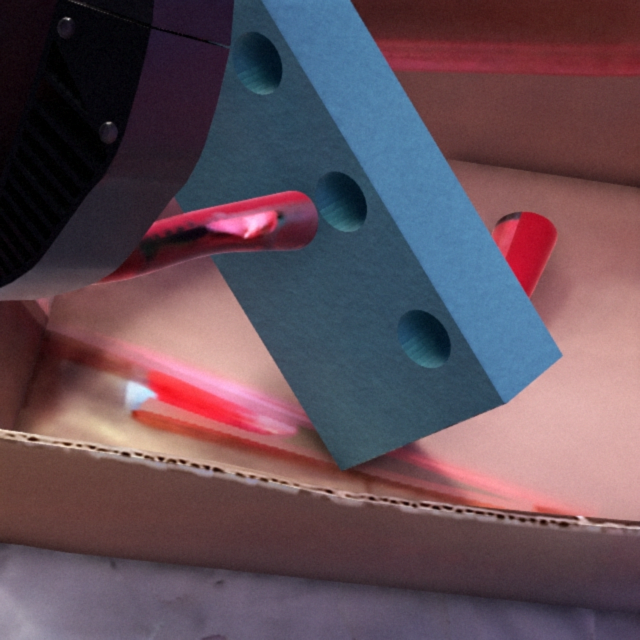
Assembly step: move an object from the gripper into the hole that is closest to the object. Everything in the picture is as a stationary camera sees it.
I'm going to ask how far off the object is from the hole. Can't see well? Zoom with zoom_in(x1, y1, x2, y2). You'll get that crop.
zoom_in(130, 90, 430, 390)
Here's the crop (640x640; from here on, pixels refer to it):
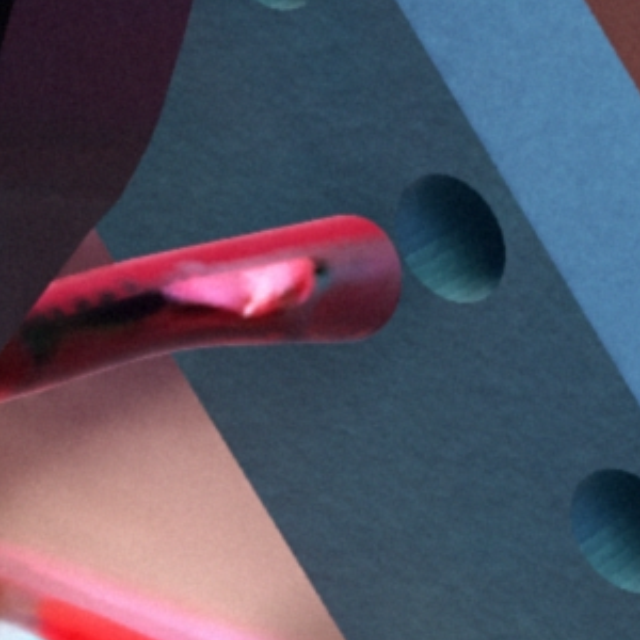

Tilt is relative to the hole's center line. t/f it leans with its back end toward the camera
true

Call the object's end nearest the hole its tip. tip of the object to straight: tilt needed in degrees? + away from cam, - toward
-19°
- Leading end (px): [348, 278]
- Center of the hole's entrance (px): [449, 238]
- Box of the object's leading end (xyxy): [292, 215, 404, 342]
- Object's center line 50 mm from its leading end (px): [137, 306]
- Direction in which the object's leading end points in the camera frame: [0.46, -0.12, 0.88]
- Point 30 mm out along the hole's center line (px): [306, 322]
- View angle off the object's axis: 29°
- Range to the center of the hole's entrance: 41.7 cm
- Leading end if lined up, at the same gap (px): [354, 294]
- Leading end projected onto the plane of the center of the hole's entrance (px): [444, 223]
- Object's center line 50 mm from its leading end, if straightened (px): [82, 432]
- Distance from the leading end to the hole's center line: 2.2 mm
